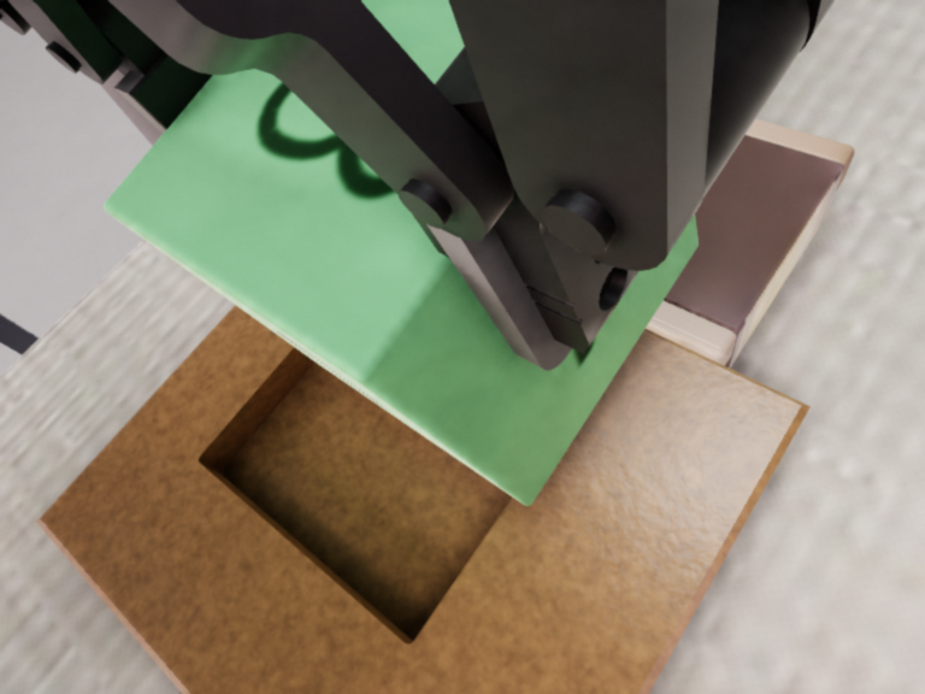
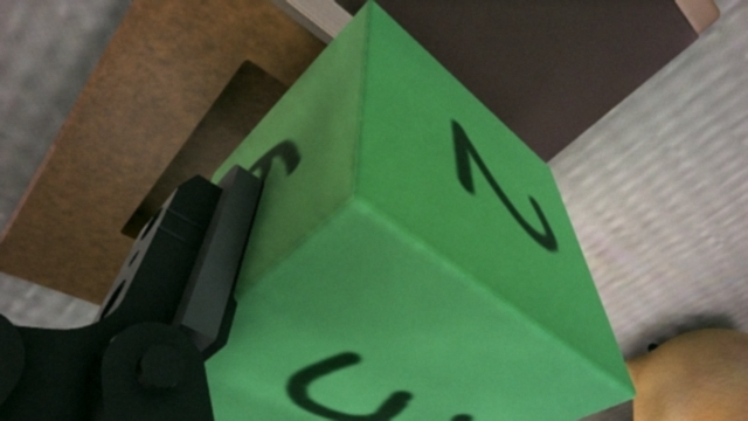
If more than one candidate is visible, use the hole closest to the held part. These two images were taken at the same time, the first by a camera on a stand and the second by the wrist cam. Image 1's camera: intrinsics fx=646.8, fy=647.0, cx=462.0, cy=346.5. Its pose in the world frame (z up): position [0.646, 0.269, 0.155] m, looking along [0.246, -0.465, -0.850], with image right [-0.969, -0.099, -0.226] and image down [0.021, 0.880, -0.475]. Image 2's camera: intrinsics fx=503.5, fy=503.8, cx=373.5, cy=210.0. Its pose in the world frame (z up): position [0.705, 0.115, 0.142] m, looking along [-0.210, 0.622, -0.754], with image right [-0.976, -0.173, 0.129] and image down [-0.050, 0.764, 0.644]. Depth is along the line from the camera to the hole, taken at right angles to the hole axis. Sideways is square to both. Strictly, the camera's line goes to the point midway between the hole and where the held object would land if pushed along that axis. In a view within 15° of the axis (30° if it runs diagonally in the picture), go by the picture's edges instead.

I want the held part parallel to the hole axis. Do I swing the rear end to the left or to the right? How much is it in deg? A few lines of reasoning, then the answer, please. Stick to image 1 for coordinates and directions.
Leading end at [494, 310]
10 mm back along its center line: [479, 288]
If it were straight, that would be at [486, 286]
The difference has a component of 7.0 px to the left
At about 4.6 px/mm, that's 7.0 / 4.6 = 1.5 mm
Its rear end leans asin(1.5 / 10) = 9° that way, so its leading end points to the right
Answer: 9° right

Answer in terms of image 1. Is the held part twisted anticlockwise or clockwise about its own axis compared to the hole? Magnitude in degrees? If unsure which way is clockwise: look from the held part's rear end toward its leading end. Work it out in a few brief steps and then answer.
Across its leading end, its midline runs from [412, 428] to [571, 199]
Matched to the hole, that would run from [414, 429] to [569, 199]
So it's rolled about 1° clockwise
Answer: 1° clockwise

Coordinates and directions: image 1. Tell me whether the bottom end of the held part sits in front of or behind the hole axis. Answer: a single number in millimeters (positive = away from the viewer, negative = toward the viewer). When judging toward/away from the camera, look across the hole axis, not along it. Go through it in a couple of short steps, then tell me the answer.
Image 1: leading end at [494, 310], hole at [389, 417]
Image 2: leading end at [379, 170], hole at [283, 211]
Let g be the gap along the axis, d the offset away from image 1's camera, and s the offset to the right in image 1
s ≈ 33.2 mm
In image 1 it looks 3.2 mm out along the axis: 0.5 g + 0.85 d - 0.19 s = 3.2
In image 2 it looks -11.6 mm out along the axis: 0.65 g - 0.67 d - 0.37 s = -11.6
Solving: g = 7.8 mm, d = 6.6 mm
Answer: 6.6
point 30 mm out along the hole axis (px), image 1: [339, 357]
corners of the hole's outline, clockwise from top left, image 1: [375, 253], [599, 370], [409, 646], [196, 460]
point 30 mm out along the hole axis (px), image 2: [282, 286]
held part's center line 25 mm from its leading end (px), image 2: [377, 234]
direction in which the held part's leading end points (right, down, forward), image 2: [0.03, -0.67, 0.74]
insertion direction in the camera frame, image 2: [-0.13, -0.64, 0.75]
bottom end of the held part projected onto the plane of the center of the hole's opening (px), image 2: [375, 153]
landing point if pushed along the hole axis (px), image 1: [500, 327]

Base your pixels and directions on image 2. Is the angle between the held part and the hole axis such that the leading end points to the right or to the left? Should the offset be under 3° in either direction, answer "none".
right

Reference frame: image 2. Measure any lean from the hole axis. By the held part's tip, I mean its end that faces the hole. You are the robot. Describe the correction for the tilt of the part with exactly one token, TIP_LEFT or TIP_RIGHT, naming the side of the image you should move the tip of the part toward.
TIP_LEFT
